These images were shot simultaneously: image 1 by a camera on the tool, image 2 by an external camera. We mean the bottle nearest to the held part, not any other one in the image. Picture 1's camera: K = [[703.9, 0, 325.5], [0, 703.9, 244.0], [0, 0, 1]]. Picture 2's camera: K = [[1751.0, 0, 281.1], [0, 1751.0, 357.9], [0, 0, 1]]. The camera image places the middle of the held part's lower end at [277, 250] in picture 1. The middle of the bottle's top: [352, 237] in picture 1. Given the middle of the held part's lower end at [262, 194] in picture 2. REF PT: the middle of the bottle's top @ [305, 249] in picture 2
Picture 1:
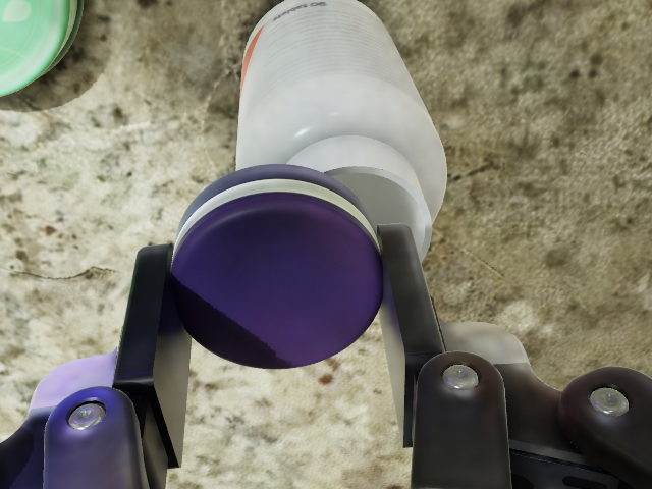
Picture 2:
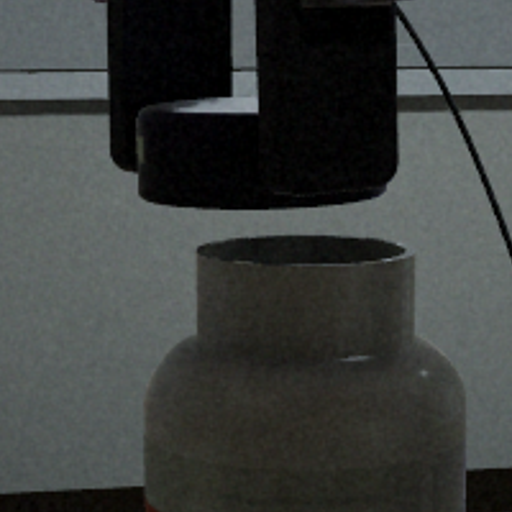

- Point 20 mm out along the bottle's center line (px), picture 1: [363, 296]
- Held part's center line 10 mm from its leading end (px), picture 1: [278, 281]
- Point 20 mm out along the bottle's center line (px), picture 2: [306, 119]
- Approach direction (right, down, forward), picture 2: [0.00, 0.98, 0.20]
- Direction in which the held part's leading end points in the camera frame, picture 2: [0.02, 0.98, 0.21]
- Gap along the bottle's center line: 7 mm
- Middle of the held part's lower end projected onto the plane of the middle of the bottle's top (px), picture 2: [262, 236]
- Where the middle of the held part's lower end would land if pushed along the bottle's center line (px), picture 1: [276, 231]

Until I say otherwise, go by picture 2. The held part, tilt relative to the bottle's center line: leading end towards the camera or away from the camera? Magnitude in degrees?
Away, 1°

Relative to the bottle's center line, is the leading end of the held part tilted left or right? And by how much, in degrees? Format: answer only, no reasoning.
Right, 1°

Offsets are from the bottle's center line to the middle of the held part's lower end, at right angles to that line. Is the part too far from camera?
Yes
